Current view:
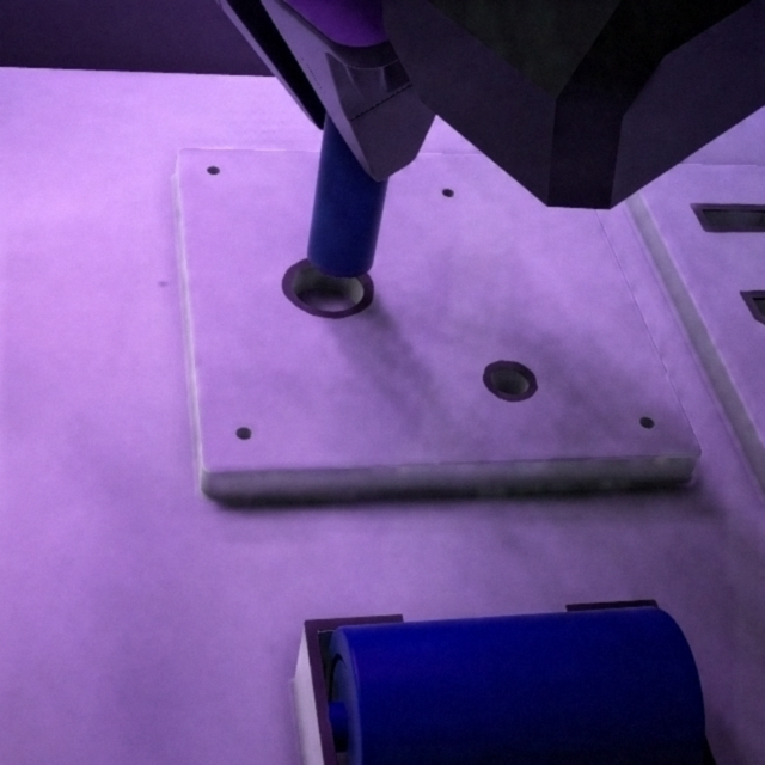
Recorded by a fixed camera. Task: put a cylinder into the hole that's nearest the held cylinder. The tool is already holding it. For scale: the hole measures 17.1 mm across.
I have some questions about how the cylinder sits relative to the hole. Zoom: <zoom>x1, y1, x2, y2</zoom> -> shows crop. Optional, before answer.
<zoom>210, 140, 460, 390</zoom>
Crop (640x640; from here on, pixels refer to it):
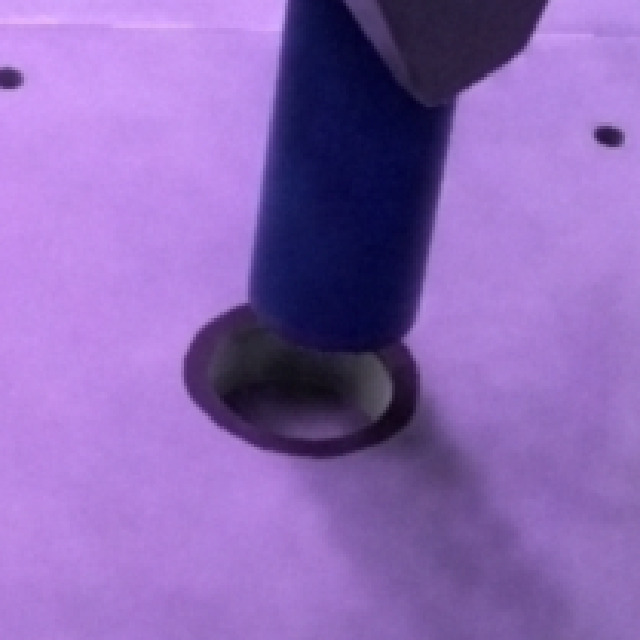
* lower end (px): (332, 302)
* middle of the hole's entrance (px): (302, 376)
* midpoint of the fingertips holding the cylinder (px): (374, 6)
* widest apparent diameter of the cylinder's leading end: 172 px
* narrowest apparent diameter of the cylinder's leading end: 108 px
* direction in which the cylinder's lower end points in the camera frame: [-0.15, 0.70, 0.70]
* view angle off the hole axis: 49°
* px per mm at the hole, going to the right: 10.8
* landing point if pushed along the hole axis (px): (322, 365)

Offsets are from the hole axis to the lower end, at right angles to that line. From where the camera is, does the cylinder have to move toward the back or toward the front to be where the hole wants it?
front

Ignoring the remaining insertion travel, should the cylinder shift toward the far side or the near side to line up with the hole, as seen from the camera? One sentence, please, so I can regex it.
It should shift toward the near side.

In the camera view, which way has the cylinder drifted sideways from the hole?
To the right

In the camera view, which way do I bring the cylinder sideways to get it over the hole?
To the left

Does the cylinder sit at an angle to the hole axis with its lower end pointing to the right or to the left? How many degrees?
0°
